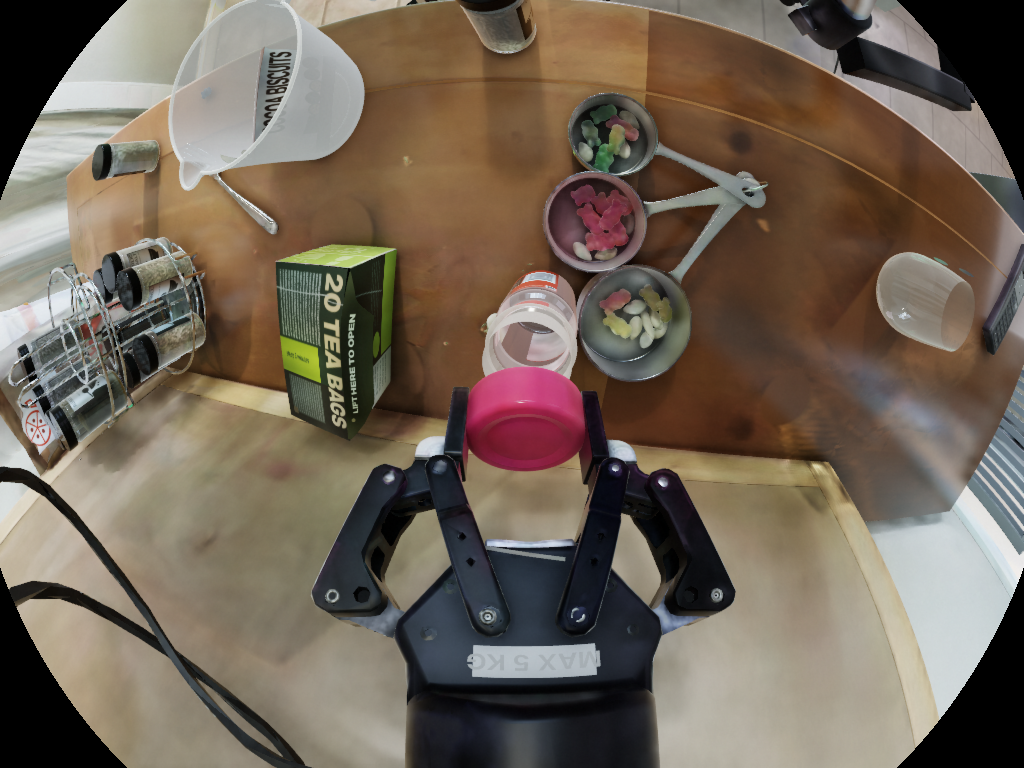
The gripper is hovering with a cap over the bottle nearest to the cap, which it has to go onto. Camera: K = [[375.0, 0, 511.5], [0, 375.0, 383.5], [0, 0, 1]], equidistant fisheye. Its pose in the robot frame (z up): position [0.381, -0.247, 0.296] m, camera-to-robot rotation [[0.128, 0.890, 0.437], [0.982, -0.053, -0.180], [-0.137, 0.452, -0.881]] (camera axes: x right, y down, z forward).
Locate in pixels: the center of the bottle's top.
x=530, y=351
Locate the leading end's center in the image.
x=524, y=407
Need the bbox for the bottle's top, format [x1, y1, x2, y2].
[486, 307, 575, 390]
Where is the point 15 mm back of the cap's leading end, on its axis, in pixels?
x=525, y=434
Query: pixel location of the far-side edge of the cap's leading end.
x=513, y=439
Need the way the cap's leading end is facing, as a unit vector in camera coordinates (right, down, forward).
[0.01, -0.73, 0.68]
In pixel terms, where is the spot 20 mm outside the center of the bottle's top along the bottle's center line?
x=526, y=366
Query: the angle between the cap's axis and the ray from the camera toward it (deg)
51°
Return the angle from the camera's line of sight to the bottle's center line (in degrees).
23°
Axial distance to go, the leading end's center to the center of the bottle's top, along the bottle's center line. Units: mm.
41 mm
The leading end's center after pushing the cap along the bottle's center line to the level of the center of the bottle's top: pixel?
x=532, y=369
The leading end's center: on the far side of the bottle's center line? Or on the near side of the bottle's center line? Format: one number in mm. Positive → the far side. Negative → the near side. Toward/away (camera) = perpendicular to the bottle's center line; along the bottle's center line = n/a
10
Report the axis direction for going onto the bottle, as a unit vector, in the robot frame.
[0.00, 0.00, -1.00]
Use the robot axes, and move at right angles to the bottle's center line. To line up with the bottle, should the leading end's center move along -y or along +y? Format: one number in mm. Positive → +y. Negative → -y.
0
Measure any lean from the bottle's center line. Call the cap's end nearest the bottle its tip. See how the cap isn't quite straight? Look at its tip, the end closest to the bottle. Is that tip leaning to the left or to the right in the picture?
Left
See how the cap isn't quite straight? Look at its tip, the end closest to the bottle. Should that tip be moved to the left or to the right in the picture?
Right
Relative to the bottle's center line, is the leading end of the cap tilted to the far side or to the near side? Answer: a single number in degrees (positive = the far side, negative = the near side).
-19
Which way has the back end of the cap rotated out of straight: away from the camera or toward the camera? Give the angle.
Away from the camera, 19°
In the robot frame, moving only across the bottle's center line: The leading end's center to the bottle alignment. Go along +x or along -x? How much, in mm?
-x, 11 mm
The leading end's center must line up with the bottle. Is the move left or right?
left
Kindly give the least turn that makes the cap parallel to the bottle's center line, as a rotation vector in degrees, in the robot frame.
[4, -21, 0]
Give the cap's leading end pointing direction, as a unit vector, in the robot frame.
[-0.35, -0.07, -0.93]
